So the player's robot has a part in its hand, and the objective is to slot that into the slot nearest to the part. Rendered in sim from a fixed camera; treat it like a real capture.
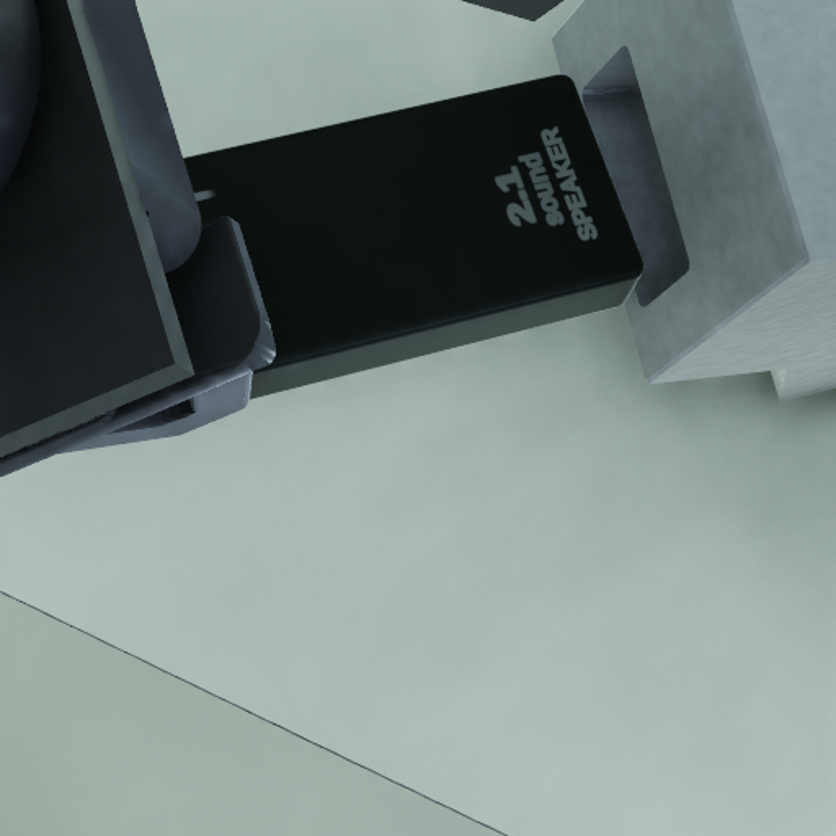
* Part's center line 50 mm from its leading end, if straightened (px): [338, 204]

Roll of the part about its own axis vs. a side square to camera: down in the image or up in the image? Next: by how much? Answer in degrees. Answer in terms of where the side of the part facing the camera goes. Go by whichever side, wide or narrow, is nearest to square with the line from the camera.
Up, 22°

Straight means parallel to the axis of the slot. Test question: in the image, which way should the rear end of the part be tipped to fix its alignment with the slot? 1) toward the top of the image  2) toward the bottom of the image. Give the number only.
1

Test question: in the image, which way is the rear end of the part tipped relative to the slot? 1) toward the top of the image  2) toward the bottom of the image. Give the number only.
2

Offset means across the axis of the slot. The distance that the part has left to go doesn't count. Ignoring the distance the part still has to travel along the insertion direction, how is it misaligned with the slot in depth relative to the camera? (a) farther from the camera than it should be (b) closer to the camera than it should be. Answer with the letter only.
b

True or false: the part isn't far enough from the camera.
True

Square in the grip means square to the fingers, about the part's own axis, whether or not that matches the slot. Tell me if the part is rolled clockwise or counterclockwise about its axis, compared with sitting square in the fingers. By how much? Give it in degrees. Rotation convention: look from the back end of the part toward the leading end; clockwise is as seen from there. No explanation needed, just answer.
0°
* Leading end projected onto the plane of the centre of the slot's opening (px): [651, 184]

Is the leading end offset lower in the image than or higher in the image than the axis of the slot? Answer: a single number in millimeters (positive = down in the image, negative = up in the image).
+1.5

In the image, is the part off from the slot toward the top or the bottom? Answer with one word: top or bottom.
bottom
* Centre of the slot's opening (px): [633, 176]
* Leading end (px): [600, 187]
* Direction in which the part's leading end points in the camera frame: [0.94, -0.24, 0.24]

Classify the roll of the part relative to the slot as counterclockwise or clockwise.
Counterclockwise

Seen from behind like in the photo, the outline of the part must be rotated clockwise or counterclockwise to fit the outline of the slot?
clockwise

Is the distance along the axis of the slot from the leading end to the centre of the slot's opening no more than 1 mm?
No

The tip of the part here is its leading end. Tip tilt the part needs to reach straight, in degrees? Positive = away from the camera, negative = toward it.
+10°
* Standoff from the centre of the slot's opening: 10.2 mm
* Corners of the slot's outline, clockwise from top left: [626, 41], [691, 268], [641, 310], [580, 91]
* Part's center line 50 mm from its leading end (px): [328, 252]
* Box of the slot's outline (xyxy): [580, 41, 691, 310]
